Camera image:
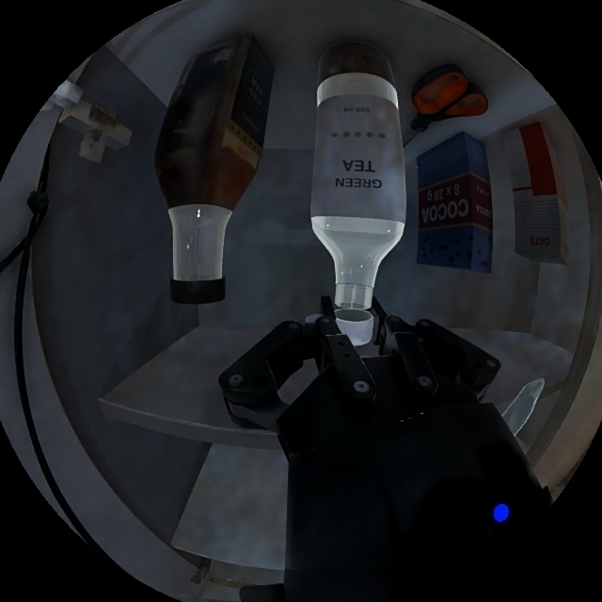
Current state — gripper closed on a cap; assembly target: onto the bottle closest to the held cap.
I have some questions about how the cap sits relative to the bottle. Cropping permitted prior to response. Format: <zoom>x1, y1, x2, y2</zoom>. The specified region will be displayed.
<zoom>290, 270, 390, 370</zoom>
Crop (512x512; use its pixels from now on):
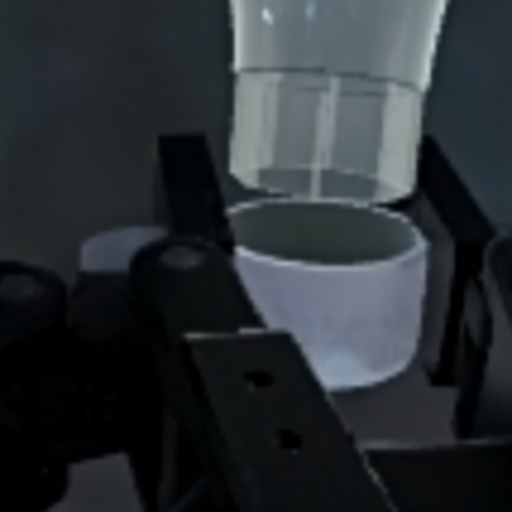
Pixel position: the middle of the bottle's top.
x=320, y=182
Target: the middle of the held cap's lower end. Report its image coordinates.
x=319, y=230
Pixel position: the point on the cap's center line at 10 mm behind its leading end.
x=314, y=299
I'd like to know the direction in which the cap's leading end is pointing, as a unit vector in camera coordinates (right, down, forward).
[0.00, -0.97, -0.26]
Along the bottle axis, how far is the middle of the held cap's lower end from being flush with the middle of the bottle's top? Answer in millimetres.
6.5 mm
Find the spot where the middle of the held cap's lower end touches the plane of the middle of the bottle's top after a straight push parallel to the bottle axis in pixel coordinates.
x=324, y=182
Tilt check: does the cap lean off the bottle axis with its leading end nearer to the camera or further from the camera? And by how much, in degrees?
5.1° nearer
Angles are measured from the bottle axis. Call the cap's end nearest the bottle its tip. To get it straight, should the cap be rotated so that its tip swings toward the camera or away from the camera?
Away from the camera
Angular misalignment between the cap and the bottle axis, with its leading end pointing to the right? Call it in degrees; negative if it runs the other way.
-2.6
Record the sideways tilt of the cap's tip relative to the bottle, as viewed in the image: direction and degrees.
Left, 2.6°
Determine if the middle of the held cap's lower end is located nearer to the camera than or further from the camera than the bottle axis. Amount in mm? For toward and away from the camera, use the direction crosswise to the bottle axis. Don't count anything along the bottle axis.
Unclear from this view: probably between 11.0 mm nearer and 4.0 mm further. A closer look or another angle would help.
